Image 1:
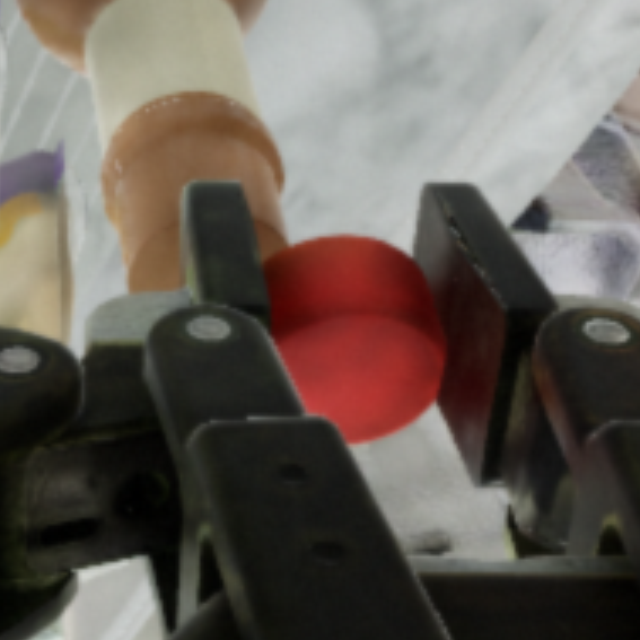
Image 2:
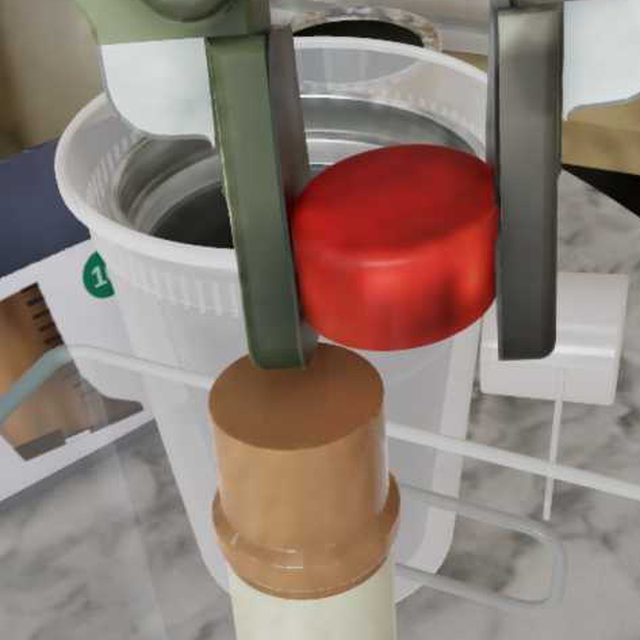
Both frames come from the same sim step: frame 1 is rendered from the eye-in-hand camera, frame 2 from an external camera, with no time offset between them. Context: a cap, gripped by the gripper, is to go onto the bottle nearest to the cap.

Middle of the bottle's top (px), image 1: [210, 277]
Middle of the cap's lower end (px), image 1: [330, 309]
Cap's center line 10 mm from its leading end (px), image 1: [340, 368]
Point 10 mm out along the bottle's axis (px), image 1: [220, 331]
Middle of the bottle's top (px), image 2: [295, 392]
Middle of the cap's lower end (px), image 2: [399, 288]
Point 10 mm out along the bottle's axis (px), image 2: [287, 325]
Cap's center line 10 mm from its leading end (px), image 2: [392, 212]
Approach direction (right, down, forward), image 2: [0.05, 0.67, 0.74]
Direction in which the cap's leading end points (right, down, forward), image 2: [0.12, 0.66, 0.74]
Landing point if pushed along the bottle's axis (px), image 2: [401, 367]
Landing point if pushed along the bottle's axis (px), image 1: [313, 246]
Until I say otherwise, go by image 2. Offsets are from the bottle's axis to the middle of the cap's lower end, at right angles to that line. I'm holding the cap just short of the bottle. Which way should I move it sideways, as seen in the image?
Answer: Left.
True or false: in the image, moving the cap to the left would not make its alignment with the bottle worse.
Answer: True
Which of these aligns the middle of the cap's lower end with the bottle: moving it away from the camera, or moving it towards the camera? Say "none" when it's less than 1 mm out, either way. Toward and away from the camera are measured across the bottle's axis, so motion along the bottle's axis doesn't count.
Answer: Towards
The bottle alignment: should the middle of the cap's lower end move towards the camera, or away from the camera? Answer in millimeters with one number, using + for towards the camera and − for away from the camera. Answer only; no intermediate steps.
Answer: 3.7
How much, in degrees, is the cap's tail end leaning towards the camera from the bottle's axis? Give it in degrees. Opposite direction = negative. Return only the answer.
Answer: 0
